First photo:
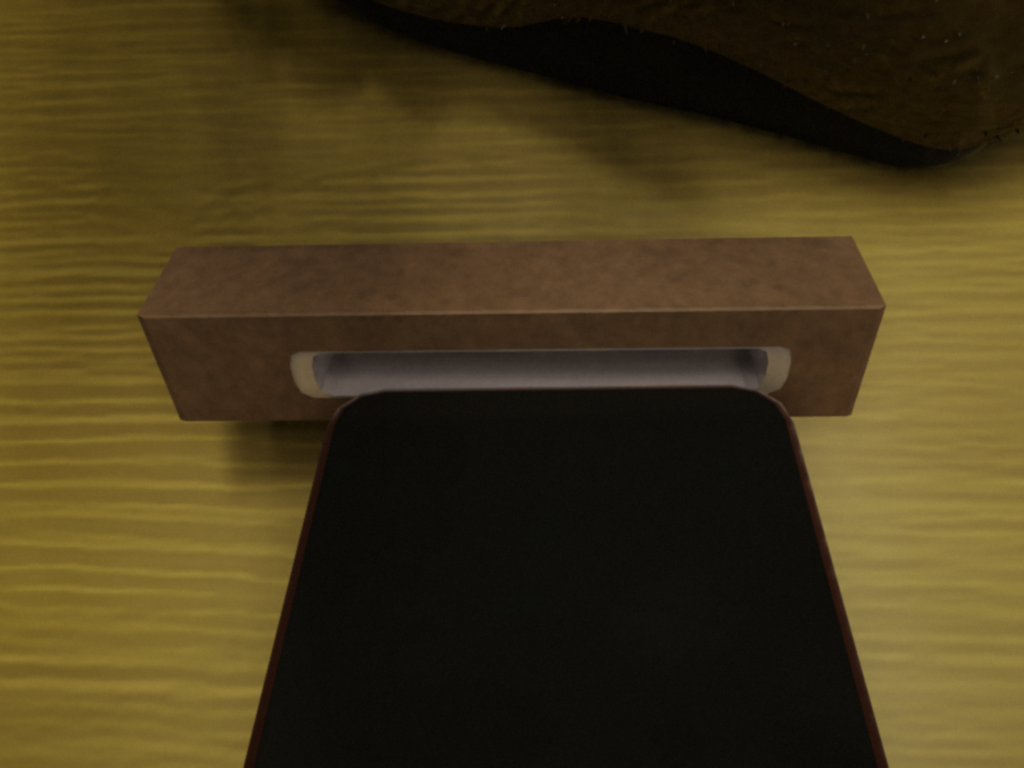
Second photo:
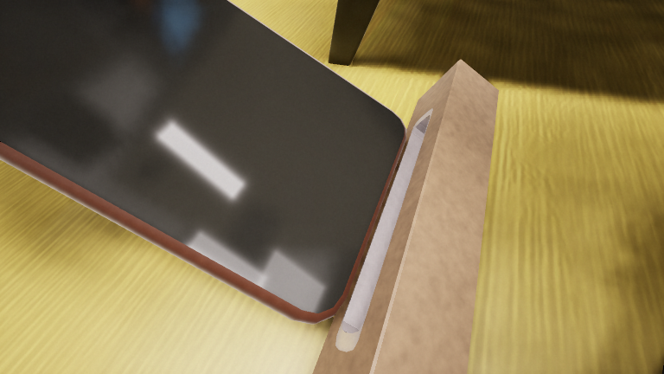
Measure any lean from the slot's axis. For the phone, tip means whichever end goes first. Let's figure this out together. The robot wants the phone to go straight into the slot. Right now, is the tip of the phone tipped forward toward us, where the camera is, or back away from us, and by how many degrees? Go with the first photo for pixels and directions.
Forward toward us, 3 degrees.

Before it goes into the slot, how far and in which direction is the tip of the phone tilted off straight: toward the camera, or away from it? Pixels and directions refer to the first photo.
3° toward the camera

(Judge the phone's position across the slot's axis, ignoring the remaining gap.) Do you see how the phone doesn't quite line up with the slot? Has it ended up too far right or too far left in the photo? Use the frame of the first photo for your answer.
It's ended up too far right.

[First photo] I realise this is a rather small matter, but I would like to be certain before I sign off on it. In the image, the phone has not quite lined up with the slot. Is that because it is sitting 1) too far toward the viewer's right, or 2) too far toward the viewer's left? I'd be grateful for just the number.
1

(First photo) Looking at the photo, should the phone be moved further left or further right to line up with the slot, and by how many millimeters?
Further left, 3 mm

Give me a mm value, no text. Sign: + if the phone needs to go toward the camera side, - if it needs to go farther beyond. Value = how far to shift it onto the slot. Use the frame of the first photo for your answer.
4

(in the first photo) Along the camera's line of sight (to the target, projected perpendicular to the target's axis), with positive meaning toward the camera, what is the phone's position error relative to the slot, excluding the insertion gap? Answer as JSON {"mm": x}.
{"mm": -4}

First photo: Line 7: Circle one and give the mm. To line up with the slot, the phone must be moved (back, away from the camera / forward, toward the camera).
Forward, toward the camera, 4 mm
